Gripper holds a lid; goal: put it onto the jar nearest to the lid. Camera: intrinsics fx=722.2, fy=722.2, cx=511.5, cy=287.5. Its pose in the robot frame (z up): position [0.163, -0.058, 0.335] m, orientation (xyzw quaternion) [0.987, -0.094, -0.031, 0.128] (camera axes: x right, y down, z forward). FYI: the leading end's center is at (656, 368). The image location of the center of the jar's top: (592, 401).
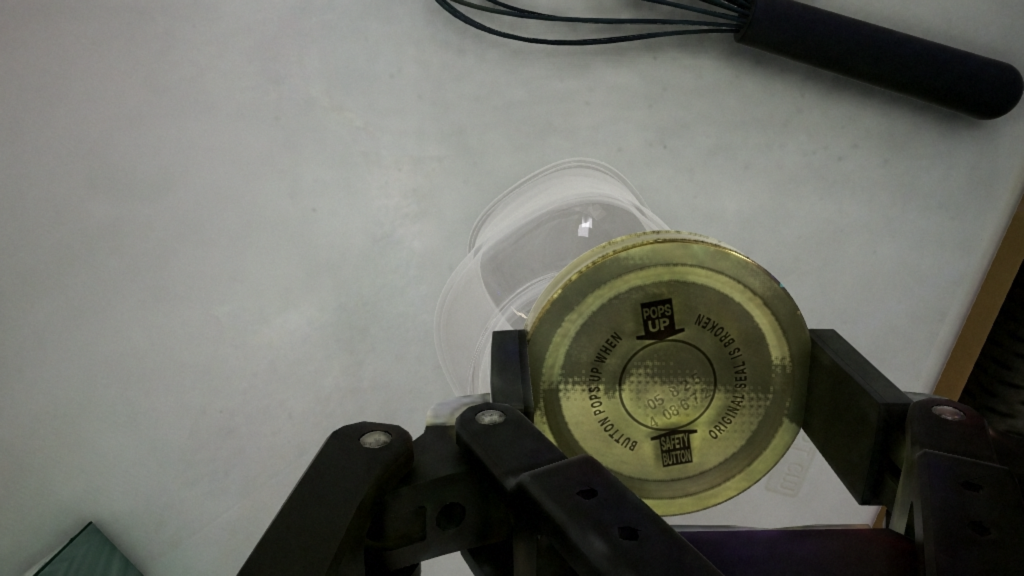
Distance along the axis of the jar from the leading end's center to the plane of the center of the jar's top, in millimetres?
3.7 mm
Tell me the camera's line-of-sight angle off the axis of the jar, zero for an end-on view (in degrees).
24°
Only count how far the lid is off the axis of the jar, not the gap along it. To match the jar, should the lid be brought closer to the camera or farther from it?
Farther
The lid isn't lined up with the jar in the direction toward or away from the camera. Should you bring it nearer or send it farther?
Farther
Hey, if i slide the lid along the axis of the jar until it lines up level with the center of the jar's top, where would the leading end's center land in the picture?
(654, 362)
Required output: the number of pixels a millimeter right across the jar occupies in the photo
4.1
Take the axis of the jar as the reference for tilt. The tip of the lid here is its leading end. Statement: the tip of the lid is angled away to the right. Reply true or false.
false
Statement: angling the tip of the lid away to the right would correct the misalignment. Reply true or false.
true
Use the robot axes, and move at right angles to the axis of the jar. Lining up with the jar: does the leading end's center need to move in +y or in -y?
-y
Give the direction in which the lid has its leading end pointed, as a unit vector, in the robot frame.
[-0.06, 0.01, -1.00]
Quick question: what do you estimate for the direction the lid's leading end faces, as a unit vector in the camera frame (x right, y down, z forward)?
[-0.02, -0.26, 0.97]
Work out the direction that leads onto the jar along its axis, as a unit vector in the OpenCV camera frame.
[0.04, -0.26, 0.97]
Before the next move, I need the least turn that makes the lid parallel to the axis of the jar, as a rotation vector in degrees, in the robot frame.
[0, -3, 0]
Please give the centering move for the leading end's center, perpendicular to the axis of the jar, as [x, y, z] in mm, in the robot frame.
[-15.9, -7.2, 0.0]
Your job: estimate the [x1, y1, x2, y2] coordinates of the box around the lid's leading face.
[515, 229, 796, 494]
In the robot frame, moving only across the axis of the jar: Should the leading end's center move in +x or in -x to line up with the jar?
-x
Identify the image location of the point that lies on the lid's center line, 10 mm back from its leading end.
(666, 385)
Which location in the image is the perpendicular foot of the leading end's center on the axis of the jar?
(594, 407)
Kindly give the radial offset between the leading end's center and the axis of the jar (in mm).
17.4 mm
